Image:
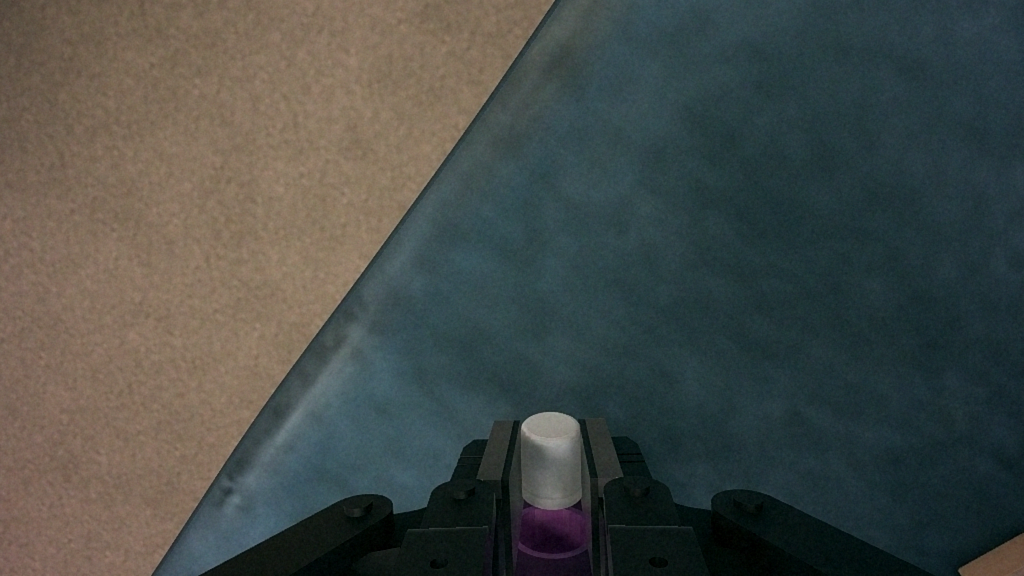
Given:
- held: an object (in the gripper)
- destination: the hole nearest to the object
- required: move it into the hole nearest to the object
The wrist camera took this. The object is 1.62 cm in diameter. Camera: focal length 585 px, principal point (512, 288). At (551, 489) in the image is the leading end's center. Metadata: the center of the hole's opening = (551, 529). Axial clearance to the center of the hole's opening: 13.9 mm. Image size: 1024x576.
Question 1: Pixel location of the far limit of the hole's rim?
(551, 507)
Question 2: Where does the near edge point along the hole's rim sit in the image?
(552, 553)
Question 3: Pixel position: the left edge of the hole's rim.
(514, 528)
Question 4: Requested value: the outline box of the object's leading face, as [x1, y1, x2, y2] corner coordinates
[520, 470, 583, 510]
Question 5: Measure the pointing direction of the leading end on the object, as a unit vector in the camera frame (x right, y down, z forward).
[0.03, 0.95, 0.30]
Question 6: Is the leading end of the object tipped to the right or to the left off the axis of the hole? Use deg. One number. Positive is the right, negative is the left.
0
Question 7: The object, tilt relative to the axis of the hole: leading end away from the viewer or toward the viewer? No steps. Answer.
away
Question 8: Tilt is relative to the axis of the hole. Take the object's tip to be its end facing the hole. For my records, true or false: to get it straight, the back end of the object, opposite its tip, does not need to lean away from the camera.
False
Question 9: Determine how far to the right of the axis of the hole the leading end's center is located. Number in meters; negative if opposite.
+0.0001
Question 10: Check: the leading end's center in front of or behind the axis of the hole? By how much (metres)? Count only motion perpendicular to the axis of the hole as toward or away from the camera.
in front, 0.0035 m
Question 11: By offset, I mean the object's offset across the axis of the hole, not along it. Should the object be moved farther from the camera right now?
Yes
